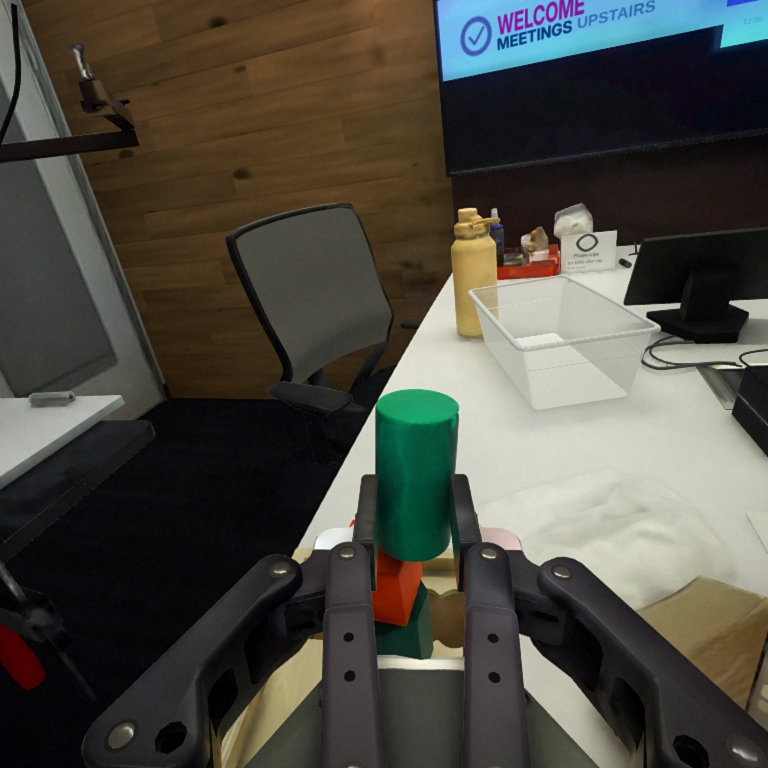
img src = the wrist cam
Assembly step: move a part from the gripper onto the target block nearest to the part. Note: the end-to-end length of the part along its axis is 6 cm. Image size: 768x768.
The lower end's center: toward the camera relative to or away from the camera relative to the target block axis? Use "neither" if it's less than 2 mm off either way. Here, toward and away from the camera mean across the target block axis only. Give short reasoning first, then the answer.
Lower end at (412, 536), target block at (373, 544)
Gap along the axis ≈ 3.5 mm
Pushed straight on, it lands at (413, 542)
Its miss has a component of 5.6 px toward the camera
Scale that way ≈ 1.75 px/mm
Offset = 5.6 / 1.75 = 3.2 mm
=> toward

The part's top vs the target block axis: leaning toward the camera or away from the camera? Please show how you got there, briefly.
Lower end at (412, 536)
50 mm back along its center line: (416, 428)
If it were straight, that would be at (397, 433)
The difference has a component of 2.6 px away from the camera
At about 1.42 px/mm, that's 2.6 / 1.42 = 1.8 mm
Its top leans asin(1.8 / 50) = 2° that way, so its lower end points toward the camera
=> away

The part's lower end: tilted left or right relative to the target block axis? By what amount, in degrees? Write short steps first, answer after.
Lower end at (412, 536)
50 mm back along its center line: (416, 428)
If it were straight, that would be at (397, 433)
The difference has a component of 20.3 px right
At about 2.71 px/mm, that's 20.3 / 2.71 = 7.5 mm
Its top leans asin(7.5 / 50) = 9° that way, so its lower end points left
=> left, 9 degrees

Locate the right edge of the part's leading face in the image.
(449, 533)

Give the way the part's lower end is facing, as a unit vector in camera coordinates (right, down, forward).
[0.00, 0.92, 0.38]
